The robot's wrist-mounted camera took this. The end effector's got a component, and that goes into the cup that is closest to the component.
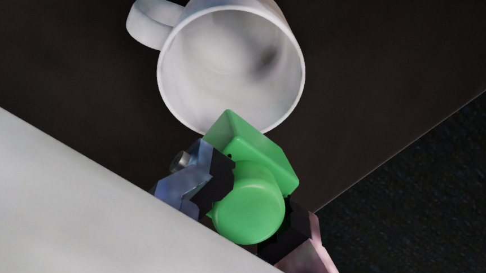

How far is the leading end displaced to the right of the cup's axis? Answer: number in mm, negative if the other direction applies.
1.4
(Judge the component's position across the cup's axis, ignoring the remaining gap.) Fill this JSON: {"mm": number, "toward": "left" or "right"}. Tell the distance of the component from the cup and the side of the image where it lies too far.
{"mm": 1.4, "toward": "right"}
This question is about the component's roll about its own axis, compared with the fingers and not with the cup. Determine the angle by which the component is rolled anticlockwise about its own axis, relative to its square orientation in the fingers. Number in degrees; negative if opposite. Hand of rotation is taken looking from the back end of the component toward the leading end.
-1
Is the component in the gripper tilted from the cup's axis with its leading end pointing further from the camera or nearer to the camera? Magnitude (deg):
14° further
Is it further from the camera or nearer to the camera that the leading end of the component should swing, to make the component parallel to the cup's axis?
Nearer
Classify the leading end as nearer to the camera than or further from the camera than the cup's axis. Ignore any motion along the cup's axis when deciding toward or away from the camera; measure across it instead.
Further
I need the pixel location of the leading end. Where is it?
[232, 155]
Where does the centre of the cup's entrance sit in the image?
[231, 78]
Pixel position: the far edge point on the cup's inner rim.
[230, 136]
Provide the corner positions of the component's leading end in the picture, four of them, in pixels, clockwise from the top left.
[227, 106], [283, 149], [237, 201], [180, 162]
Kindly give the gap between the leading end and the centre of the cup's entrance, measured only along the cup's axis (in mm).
18.6
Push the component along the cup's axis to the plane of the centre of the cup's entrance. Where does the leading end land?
[233, 132]
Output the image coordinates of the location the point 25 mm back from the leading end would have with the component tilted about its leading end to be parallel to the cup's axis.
[231, 193]
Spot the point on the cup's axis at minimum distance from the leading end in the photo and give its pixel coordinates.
[230, 99]
